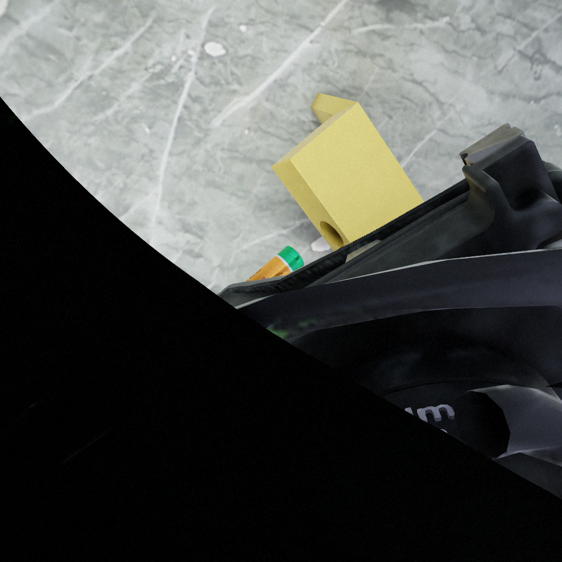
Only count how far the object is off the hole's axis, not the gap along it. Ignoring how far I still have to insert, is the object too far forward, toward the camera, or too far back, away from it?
It's too far forward.

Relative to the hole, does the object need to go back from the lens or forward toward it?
Back from the lens, 3.1 mm.

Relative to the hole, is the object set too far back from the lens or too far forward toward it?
Too far forward toward the lens, 3.1 mm.

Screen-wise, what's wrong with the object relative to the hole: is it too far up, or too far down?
It's too far up on the screen.

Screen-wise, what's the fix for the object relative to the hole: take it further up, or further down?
Take it further down on the screen.
